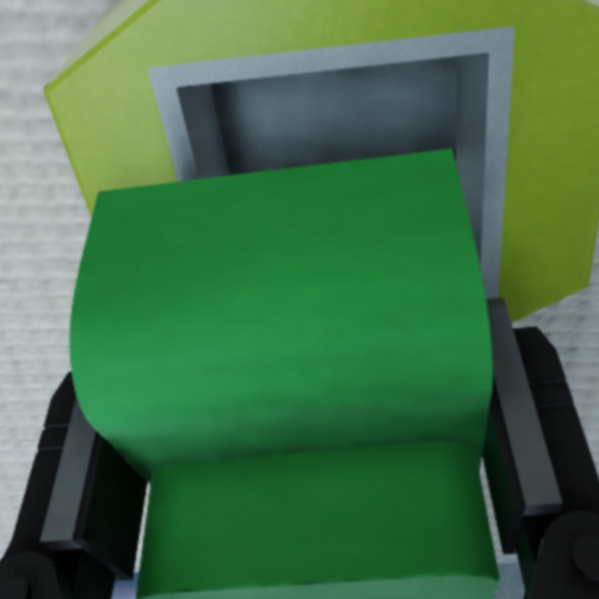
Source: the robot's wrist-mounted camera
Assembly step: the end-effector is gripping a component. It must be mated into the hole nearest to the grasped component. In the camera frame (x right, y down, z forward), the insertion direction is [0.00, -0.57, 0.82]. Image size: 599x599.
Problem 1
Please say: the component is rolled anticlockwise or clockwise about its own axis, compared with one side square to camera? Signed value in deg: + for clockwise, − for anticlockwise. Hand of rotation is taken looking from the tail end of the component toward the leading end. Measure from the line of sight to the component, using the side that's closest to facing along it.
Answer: -8.5
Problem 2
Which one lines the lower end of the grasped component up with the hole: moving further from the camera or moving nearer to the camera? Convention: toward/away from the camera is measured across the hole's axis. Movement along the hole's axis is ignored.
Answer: nearer
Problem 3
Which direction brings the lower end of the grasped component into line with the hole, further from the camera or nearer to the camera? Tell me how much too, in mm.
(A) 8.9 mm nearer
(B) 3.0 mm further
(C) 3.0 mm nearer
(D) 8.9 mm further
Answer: C
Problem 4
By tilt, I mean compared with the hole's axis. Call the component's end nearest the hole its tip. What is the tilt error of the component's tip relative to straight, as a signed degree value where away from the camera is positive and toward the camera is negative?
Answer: -14.6°
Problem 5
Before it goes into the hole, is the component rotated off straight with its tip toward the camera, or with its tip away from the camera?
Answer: It's rotated with its tip toward the camera.
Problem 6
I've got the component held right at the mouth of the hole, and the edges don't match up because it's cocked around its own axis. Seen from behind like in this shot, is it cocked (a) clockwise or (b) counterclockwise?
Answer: b
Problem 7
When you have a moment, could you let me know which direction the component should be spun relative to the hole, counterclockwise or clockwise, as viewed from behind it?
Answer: Clockwise
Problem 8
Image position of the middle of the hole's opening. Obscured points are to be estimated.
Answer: (343, 199)
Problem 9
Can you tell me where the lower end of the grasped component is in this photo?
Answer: (299, 273)
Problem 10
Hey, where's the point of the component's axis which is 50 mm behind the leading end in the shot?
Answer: (303, 530)
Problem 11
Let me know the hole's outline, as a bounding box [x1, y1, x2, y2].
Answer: [175, 51, 489, 312]
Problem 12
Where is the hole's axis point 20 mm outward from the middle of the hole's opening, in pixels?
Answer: (348, 252)
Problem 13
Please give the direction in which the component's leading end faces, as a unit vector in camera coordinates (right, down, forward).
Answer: [-0.03, -0.76, 0.65]
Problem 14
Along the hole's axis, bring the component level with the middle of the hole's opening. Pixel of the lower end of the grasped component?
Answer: (300, 211)
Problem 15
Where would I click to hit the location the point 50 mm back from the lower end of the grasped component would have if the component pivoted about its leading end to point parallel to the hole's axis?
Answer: (294, 495)
